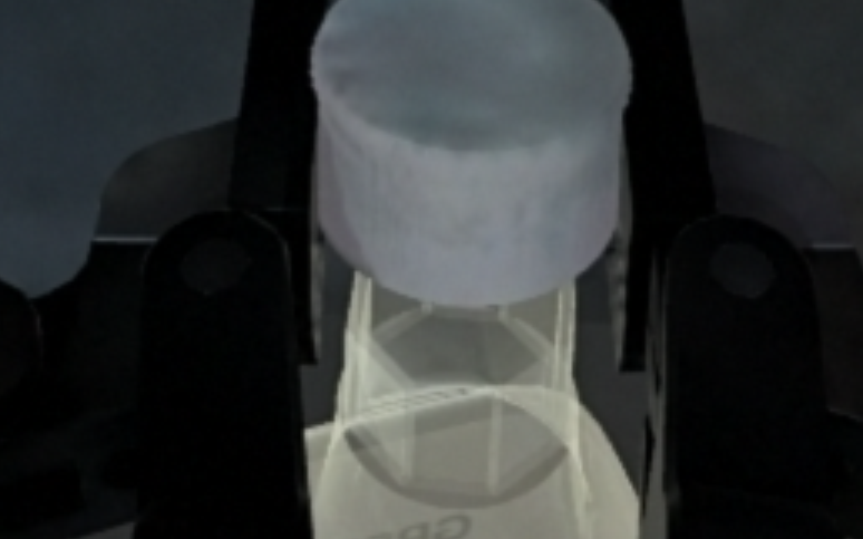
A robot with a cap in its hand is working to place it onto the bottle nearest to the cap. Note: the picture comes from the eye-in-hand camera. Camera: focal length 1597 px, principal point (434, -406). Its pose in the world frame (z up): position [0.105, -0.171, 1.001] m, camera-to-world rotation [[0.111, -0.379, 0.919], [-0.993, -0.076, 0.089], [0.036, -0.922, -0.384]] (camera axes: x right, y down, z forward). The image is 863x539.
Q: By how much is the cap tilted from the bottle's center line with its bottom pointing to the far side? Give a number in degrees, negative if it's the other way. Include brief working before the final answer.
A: If it were straight, the cap would be seen about 47° from end-on
It's seen about 48° from end-on
Its back end leans 48 - 47 = 1° to the far side, so its bottom points to the near side
=> -1
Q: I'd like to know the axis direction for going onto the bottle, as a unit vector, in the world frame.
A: [0.00, 0.00, -1.00]
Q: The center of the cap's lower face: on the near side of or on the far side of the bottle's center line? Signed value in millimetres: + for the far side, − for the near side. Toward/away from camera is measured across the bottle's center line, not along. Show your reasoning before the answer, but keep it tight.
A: Bottom at (465, 186), bottle at (462, 302)
Gap along the axis ≈ 19.5 mm
Pushed straight on, it lands at (457, 335)
Its miss has a component of 32.7 px to the near side
Scale that way ≈ 7.73 px/mm
Offset = 32.7 / 7.73 = 4.2 mm
=> -4.2
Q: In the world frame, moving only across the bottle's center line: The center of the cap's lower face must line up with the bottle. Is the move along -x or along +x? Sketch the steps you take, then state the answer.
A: Move right ≈ 0.3 mm, along [0.05, -1.00, 0.00]
Move to the far side ≈ 4.2 mm, along [1.00, 0.05, 0.00]
x: 0.3 × 0.05 + 4.2 × 1.0 = 4.2 mm
=> +x
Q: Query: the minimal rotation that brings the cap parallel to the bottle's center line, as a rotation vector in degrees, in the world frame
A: [1, -1, 0]
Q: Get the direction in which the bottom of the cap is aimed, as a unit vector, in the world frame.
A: [-0.02, -0.01, -1.00]
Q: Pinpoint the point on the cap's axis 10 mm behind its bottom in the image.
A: (469, 103)
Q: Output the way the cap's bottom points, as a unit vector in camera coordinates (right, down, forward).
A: [-0.02, 0.93, 0.36]
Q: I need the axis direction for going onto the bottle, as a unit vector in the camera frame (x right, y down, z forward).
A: [-0.04, 0.92, 0.38]
